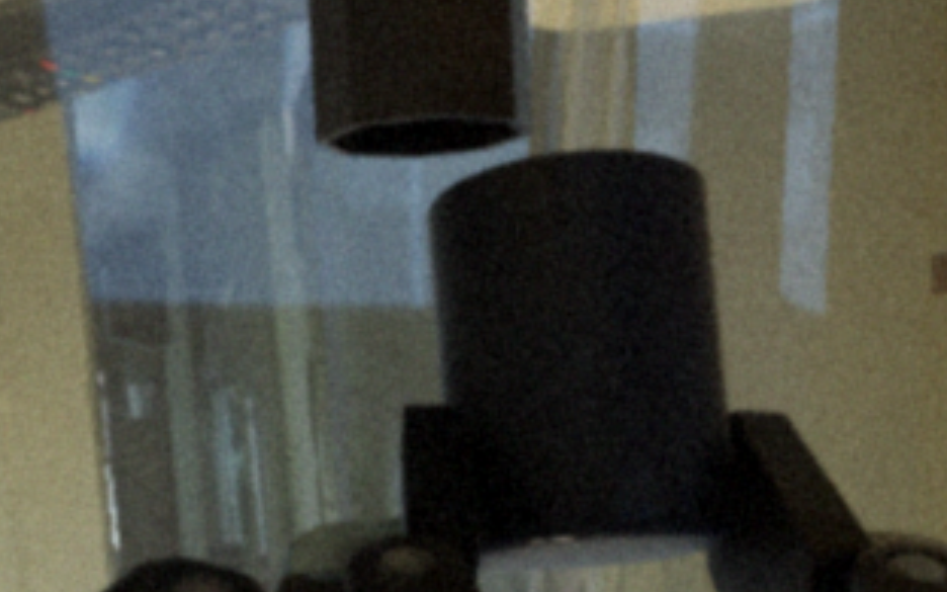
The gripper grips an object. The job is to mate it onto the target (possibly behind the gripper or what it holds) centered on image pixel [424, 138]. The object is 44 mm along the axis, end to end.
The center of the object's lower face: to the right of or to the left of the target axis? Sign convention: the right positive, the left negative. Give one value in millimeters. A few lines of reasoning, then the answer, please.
Leading end at (564, 205), target at (424, 138)
Gap along the axis ≈ 11.5 mm
Pushed straight on, it lands at (560, 112)
Its miss has a component of 136.6 px to the right
Scale that way ≈ 7.8 px/mm
Offset = 136.6 / 7.8 = 17.5 mm
=> 17.5
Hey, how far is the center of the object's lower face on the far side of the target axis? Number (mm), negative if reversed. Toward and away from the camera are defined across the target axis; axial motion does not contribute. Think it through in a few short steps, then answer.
Leading end at (564, 205), target at (424, 138)
Gap along the axis ≈ 11.5 mm
Pushed straight on, it lands at (560, 112)
Its miss has a component of 16.4 px nearer to the camera
Scale that way ≈ 1.53 px/mm
Offset = 16.4 / 1.53 = 10.7 mm
=> -10.7
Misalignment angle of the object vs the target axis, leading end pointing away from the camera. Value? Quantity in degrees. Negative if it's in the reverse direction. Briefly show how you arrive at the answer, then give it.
If it were straight, the object would be seen about 82° from end-on
It's seen about 70° from end-on
Its rear end leans 82 - 70 = 12° nearer to the camera, so its leading end points further from the camera
=> 12
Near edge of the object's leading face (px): (568, 150)
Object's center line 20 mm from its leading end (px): (578, 360)
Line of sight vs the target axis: 79°
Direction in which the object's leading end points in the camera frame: [-0.06, -0.99, 0.16]
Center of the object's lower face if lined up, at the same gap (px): (429, 225)
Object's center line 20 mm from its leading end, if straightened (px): (571, 366)
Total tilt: 13°
